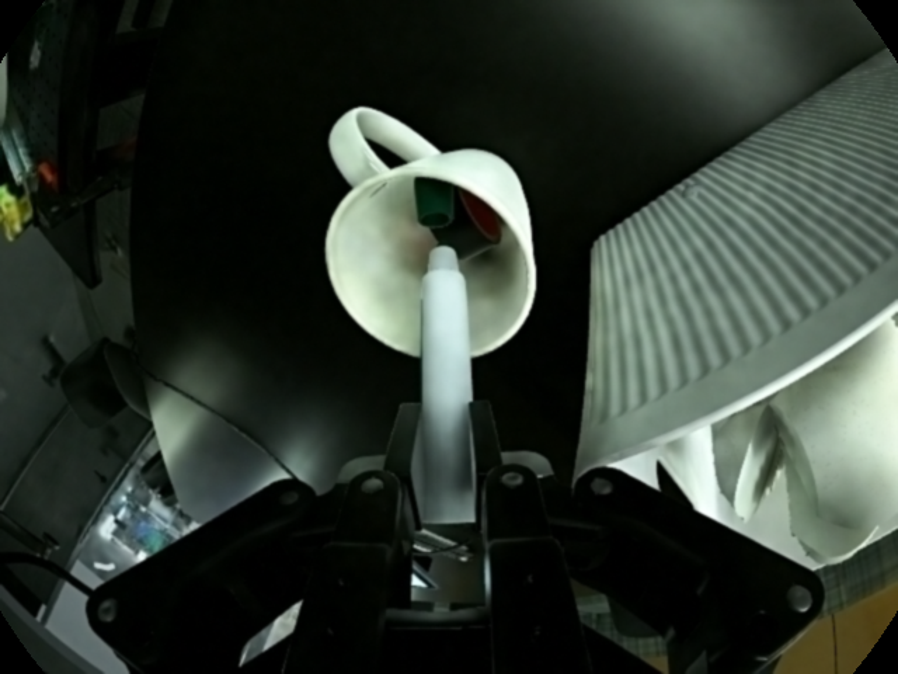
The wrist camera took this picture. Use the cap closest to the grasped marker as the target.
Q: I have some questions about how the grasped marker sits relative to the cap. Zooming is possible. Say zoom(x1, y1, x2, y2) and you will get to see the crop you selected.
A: zoom(370, 150, 540, 320)
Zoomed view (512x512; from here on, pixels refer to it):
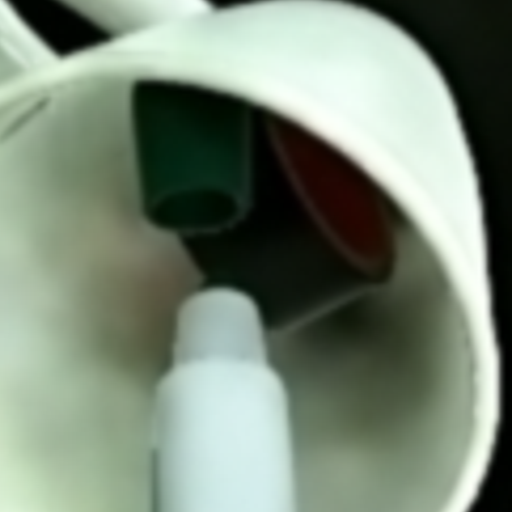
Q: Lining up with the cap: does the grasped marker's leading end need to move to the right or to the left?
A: Left
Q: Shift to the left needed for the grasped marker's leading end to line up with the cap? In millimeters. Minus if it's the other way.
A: 2.9
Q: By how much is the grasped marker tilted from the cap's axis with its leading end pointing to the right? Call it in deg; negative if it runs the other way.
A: 0.7
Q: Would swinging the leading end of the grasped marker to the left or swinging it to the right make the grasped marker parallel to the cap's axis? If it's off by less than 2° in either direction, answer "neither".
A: neither
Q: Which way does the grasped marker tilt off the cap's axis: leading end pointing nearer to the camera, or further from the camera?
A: Further
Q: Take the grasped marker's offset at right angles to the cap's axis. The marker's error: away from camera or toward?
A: Toward the camera.
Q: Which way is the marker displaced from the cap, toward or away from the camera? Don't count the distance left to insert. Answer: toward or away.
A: toward
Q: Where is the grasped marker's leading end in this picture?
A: [217, 275]
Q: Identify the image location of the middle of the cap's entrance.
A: [196, 210]
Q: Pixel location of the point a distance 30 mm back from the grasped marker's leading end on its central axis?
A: [221, 450]
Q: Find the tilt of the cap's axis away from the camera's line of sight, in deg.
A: 62.0°
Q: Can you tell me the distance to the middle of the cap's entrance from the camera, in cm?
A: 16.8 cm
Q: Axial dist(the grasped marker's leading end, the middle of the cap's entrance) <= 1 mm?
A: No
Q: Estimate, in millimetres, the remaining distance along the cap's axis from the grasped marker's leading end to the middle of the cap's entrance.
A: 12.6 mm
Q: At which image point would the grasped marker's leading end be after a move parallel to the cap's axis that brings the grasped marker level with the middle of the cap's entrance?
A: [215, 198]
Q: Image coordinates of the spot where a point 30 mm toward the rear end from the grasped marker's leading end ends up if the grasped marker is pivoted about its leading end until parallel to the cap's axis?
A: [224, 476]
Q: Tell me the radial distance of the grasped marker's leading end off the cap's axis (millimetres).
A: 4.6 mm
